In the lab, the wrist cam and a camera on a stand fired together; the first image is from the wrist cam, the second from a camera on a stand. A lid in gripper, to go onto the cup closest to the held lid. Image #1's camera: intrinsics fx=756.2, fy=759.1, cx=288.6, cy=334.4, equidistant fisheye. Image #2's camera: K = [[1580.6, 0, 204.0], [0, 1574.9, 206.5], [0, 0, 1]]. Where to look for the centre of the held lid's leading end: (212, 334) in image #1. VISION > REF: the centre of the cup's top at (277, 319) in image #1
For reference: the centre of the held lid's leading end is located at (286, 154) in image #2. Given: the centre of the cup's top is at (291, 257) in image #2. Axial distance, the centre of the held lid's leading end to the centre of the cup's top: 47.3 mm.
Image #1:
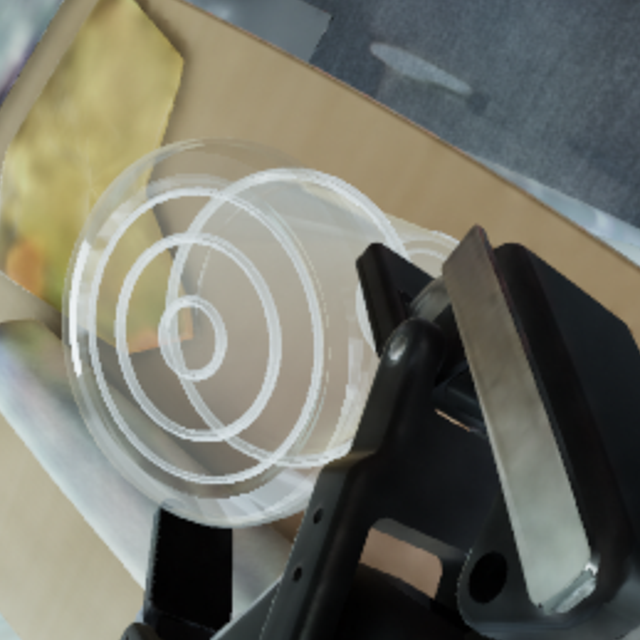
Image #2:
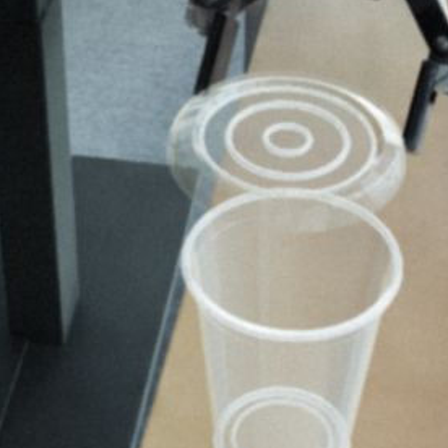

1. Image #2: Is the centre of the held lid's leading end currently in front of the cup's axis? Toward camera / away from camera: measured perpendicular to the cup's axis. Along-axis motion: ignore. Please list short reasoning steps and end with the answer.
Image #2: leading end at (286, 154), cup at (291, 257)
Image #1: leading end at (212, 334), cup at (277, 319)
Let g be the gap along the axis, d the offset away from image #2's camera, and s the offset to the right in image #2
s ≈ -4.6 mm
In image #2 it looks 41.8 mm out along the axis: 0.74 g + 0.68 d = 41.8
In image #1 it looks 16.6 mm out along the axis: 0.55 g - 0.7 d + 0.46 s = 16.6
Solving: g = 47.1 mm, d = 10.2 mm
Answer: No
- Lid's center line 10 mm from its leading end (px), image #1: (186, 338)
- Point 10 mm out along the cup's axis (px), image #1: (259, 321)
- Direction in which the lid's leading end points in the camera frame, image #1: [0.53, -0.11, 0.84]
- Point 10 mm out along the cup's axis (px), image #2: (292, 240)
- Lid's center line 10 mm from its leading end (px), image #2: (287, 135)
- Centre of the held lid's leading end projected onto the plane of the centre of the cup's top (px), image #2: (281, 240)
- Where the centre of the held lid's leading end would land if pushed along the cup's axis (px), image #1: (309, 321)
